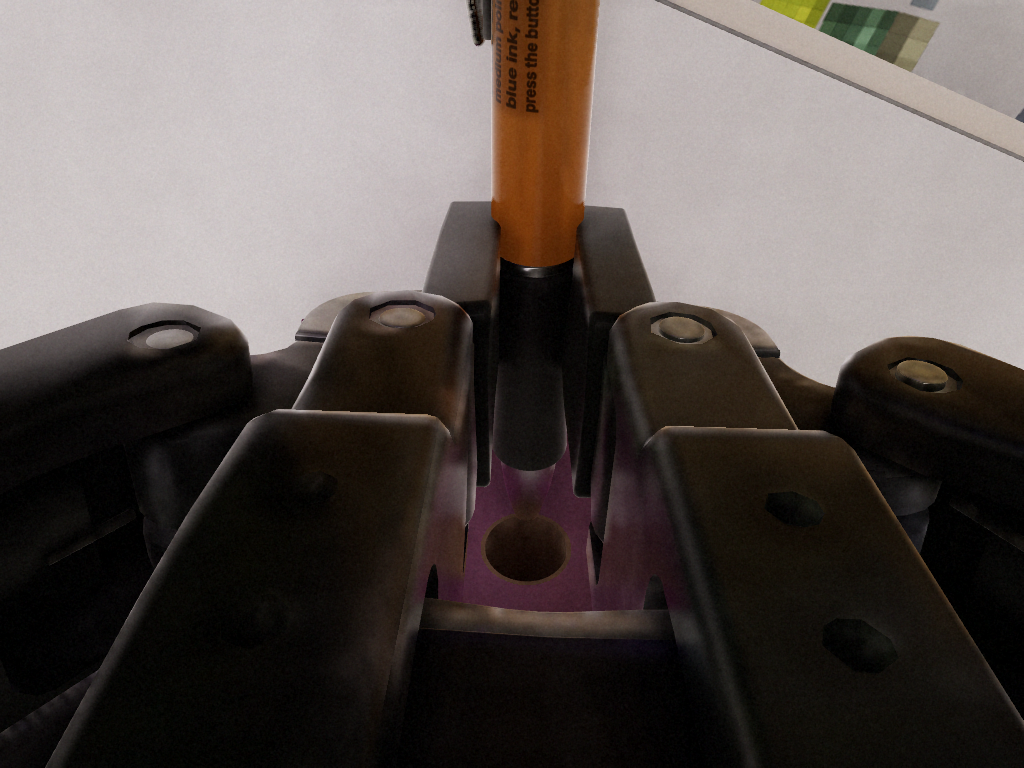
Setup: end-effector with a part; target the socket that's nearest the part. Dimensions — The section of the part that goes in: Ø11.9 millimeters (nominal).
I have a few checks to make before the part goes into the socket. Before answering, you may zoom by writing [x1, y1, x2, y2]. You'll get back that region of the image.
[300, 260, 700, 660]
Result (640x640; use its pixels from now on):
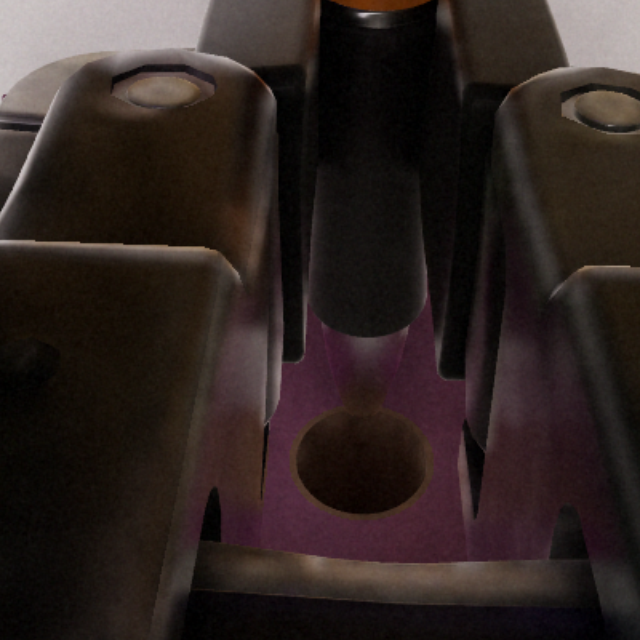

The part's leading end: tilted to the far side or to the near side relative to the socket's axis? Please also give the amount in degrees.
0 deg

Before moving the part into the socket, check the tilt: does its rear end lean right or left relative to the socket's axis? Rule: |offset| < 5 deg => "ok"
ok

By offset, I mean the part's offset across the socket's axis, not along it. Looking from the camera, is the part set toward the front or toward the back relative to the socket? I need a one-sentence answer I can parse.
It is set toward the back.

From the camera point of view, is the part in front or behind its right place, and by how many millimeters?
Behind, 4 mm

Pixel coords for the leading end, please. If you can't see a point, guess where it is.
(362, 406)

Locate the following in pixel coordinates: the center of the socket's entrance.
(361, 459)

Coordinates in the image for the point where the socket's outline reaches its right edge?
(427, 462)

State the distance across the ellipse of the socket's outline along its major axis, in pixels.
131 px

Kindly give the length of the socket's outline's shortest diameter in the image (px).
104 px

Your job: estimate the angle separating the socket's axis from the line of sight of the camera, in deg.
38 deg

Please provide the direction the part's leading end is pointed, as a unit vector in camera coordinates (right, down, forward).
[-0.01, 0.76, 0.65]

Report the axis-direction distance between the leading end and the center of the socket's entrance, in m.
0.004 m

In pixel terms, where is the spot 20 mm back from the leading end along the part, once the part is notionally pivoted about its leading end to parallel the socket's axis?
(367, 272)

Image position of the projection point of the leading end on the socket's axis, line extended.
(362, 434)

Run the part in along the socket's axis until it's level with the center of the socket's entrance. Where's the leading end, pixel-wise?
(361, 432)

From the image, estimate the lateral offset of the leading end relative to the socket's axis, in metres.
0.004 m
